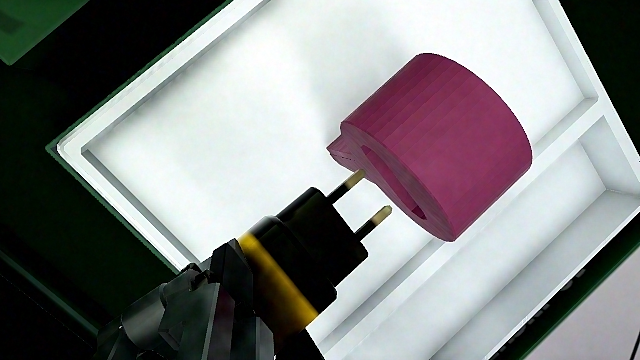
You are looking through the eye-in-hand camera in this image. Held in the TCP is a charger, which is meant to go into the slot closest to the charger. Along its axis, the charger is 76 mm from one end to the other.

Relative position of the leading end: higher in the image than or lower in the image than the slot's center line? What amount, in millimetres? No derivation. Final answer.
higher, 3 mm
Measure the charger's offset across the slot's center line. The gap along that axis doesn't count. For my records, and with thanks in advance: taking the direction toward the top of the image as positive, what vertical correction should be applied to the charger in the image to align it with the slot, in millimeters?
-3 mm
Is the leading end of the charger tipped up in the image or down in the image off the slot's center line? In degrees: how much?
down, 1°
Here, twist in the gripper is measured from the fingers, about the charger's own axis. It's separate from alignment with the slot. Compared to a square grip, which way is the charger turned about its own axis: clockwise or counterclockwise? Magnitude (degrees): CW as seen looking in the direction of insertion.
counterclockwise, 6°
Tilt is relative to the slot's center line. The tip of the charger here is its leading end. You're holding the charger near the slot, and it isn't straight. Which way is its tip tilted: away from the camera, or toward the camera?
away
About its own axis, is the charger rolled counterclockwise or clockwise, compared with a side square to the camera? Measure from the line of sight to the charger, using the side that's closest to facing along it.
clockwise
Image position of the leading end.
[377, 189]
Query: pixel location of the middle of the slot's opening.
[393, 183]
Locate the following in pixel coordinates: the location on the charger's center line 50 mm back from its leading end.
[277, 276]
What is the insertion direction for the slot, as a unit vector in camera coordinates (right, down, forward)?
[0.74, -0.67, 0.10]
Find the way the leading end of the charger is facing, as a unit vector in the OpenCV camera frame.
[0.75, -0.63, 0.22]
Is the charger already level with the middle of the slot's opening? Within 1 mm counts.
no
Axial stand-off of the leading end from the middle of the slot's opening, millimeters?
6 mm
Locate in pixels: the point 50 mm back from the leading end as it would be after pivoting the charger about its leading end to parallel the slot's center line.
[280, 278]
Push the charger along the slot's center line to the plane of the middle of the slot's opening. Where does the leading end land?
[389, 178]
